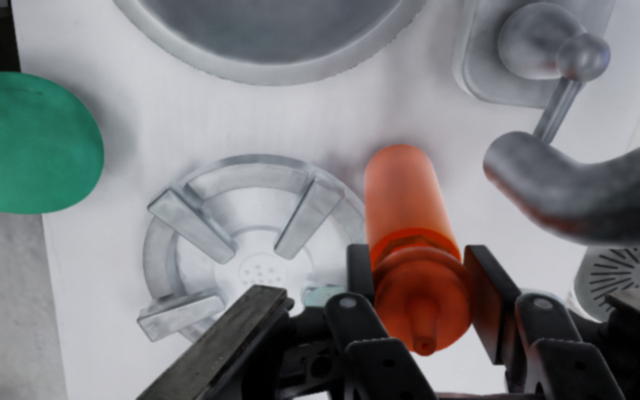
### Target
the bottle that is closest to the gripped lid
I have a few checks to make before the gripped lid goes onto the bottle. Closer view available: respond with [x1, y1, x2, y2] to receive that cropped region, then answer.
[290, 140, 550, 400]
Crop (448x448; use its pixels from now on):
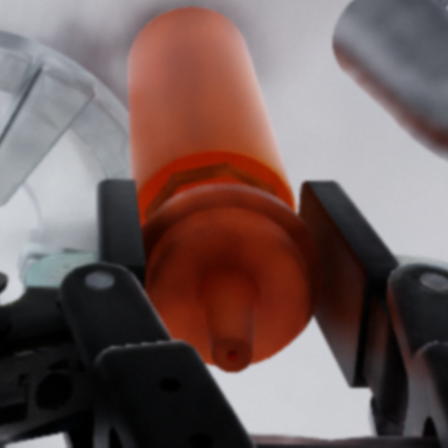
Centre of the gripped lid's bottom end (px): (223, 269)
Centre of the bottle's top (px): (214, 229)
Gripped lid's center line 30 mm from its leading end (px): (243, 350)
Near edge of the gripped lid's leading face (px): (199, 184)
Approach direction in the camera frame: [0.01, -0.43, 0.90]
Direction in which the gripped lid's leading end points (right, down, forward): [0.10, -0.23, 0.97]
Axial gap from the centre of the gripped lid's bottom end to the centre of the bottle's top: 18.5 mm
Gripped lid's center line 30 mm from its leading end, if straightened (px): (256, 385)
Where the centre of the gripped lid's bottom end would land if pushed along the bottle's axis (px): (208, 216)
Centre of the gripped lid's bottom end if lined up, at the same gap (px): (230, 284)
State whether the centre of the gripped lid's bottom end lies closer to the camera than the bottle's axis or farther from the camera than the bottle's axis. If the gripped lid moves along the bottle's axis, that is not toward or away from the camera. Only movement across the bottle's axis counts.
Closer
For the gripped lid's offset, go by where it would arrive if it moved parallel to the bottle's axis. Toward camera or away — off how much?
3.8 mm toward the camera.
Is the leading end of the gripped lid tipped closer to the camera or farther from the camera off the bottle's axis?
Farther
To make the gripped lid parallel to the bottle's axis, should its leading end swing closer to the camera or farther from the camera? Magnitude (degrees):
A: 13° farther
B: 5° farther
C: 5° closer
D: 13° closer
D
